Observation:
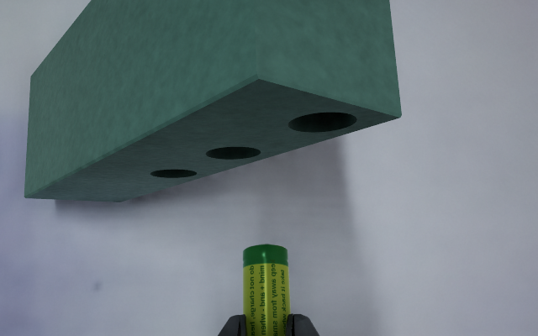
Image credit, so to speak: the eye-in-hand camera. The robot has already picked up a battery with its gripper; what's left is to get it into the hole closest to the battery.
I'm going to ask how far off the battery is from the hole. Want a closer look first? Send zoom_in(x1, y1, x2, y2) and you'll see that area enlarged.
zoom_in(120, 50, 400, 330)
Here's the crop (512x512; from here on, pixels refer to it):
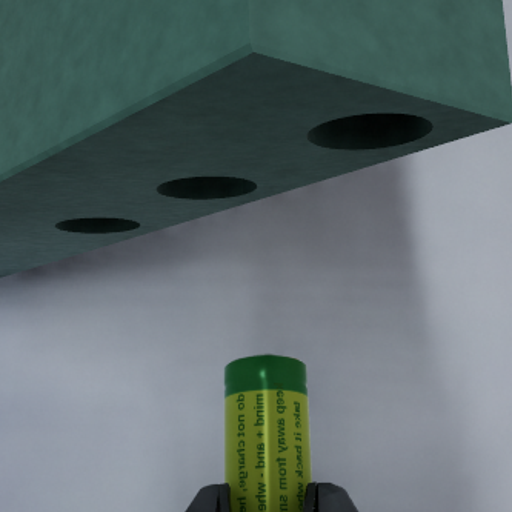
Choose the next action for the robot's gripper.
Swing the battery's tail end 14° away from the viewer, pivoting on its leading end. Shift the battery 6.5 mm to the left. Then push it straight in.
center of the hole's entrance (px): [206, 188]
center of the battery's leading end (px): [265, 356]
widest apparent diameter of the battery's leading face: 82 px
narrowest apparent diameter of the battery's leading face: 22 px
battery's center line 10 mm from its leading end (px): [267, 438]
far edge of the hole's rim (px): [208, 199]
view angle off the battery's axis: 75°
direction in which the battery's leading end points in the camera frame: [-0.03, -0.91, 0.42]
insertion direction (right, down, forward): [-0.05, -0.98, 0.19]
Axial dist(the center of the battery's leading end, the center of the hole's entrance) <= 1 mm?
no
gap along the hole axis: 21.8 mm
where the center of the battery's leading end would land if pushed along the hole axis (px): [257, 185]
